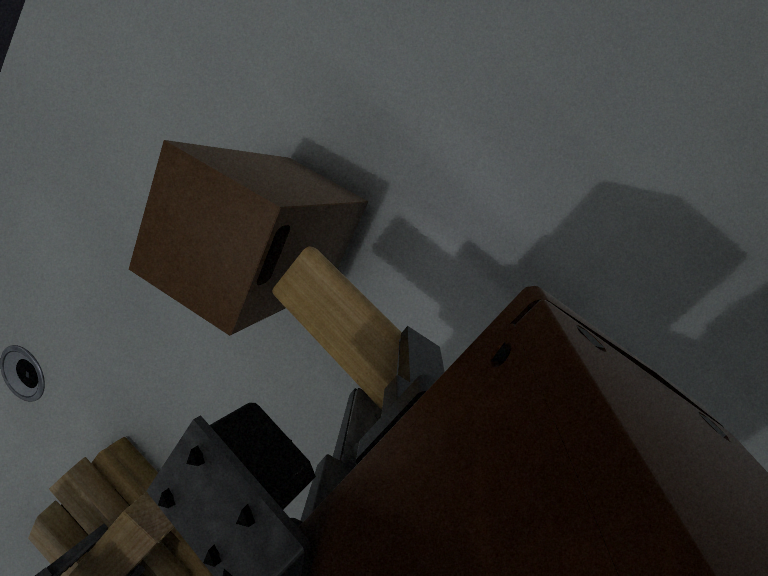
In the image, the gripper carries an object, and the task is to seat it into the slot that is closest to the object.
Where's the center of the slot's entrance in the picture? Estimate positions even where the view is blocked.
[273, 255]
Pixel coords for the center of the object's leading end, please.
[292, 269]
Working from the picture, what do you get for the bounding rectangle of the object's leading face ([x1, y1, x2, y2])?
[271, 245, 313, 292]
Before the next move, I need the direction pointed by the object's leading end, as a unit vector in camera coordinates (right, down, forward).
[-0.70, -0.67, 0.26]
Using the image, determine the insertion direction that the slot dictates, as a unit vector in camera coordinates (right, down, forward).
[-0.85, -0.50, 0.17]
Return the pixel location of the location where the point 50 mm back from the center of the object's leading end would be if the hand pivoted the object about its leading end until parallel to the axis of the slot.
[386, 326]
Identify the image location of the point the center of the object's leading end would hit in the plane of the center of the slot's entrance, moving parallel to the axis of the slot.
[274, 258]
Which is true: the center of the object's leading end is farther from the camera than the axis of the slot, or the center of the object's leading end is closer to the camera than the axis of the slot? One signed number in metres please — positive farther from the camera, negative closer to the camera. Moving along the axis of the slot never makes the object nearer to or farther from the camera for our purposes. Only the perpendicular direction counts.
+0.0027
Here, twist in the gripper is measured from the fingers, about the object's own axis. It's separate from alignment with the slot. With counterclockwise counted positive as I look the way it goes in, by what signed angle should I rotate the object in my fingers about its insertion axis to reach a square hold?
10°
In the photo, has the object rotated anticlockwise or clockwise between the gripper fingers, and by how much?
It has rotated 10° clockwise between the fingers.
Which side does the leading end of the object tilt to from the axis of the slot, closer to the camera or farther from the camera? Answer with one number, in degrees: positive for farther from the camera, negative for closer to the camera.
+5
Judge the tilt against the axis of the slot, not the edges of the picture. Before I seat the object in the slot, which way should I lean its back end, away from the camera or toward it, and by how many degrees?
Away from the camera, by 5 degrees.
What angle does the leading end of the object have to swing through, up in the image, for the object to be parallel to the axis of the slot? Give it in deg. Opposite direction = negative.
-13
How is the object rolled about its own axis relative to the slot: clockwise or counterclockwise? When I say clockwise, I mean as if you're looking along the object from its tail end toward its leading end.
clockwise
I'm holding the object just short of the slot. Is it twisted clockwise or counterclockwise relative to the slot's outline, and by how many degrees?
Clockwise, 10 degrees.
